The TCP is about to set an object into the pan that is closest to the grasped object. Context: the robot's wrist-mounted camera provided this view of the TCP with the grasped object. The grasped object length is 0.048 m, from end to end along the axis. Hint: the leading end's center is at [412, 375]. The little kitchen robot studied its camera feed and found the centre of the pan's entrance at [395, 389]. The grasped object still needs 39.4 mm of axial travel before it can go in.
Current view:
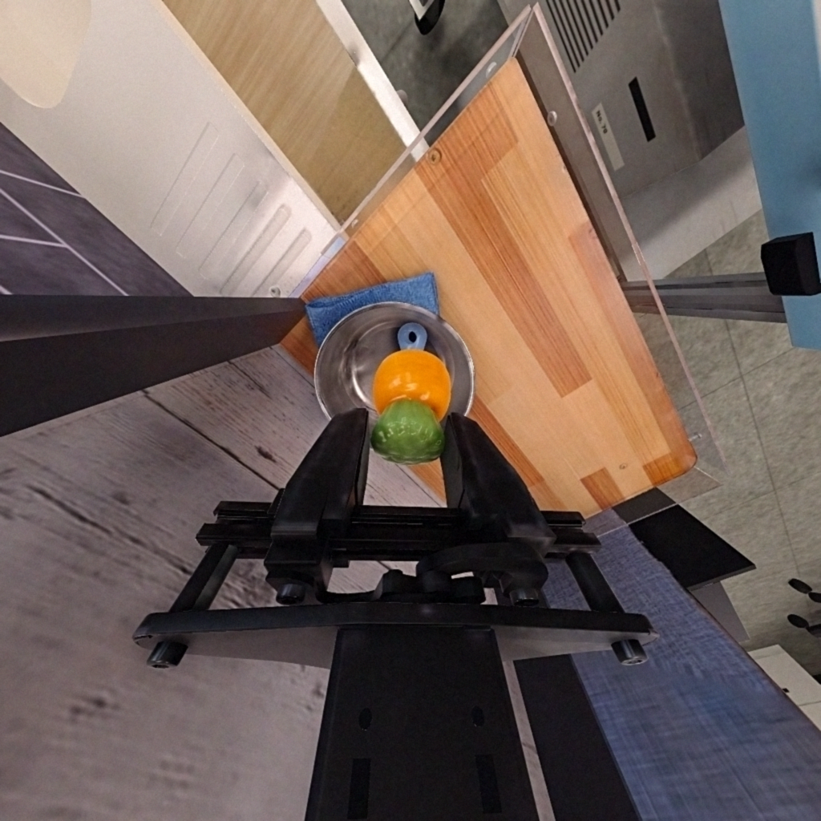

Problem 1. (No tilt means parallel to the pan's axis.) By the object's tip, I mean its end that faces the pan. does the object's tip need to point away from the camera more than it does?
yes

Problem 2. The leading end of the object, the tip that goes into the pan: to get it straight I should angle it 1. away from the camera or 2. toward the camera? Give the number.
1

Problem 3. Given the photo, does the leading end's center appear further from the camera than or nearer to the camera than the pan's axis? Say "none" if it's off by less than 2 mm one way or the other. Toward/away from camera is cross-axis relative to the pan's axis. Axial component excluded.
Nearer
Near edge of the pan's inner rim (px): [405, 307]
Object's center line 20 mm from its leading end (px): [411, 403]
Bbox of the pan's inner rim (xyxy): [318, 307, 472, 452]
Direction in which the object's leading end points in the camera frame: [0.03, -0.76, 0.65]
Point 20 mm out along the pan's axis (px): [393, 399]
